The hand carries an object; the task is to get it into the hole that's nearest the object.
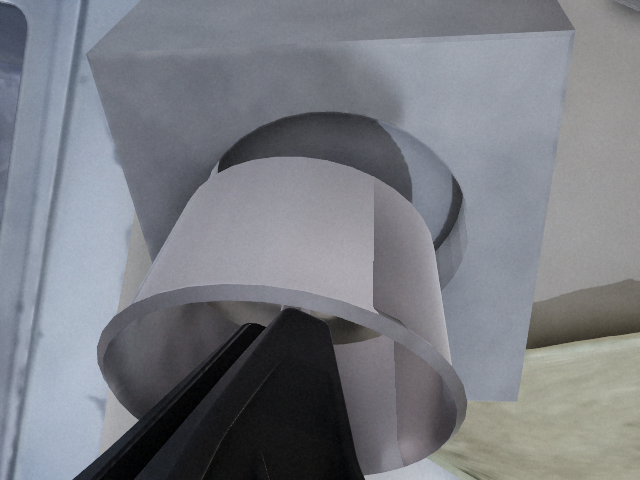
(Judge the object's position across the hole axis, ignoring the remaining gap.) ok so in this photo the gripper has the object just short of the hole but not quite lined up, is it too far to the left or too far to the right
too far to the left
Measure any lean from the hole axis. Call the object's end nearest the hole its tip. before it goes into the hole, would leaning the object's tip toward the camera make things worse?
yes
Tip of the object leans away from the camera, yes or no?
No
